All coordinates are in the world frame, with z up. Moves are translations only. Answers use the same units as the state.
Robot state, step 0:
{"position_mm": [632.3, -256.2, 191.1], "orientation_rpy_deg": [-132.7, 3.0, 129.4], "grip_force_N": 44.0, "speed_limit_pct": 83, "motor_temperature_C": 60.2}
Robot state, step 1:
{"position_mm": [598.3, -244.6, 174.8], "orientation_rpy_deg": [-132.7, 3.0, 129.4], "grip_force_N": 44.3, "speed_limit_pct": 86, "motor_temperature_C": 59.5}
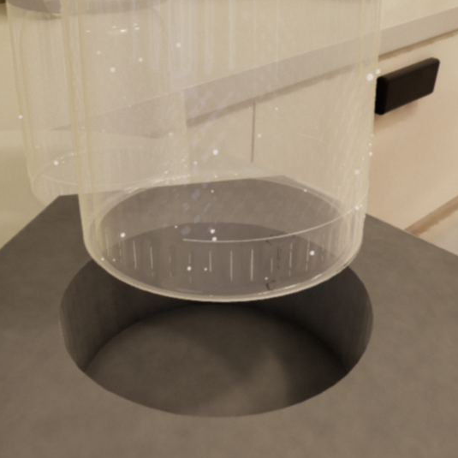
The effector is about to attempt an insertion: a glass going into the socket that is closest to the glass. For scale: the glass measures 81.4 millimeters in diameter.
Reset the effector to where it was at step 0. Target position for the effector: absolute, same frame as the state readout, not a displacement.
[632.3, -256.2, 191.1]
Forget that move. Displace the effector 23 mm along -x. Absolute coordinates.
[575.3, -244.6, 174.8]
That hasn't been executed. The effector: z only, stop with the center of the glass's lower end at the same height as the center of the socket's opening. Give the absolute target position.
[598.3, -244.6, 169.3]
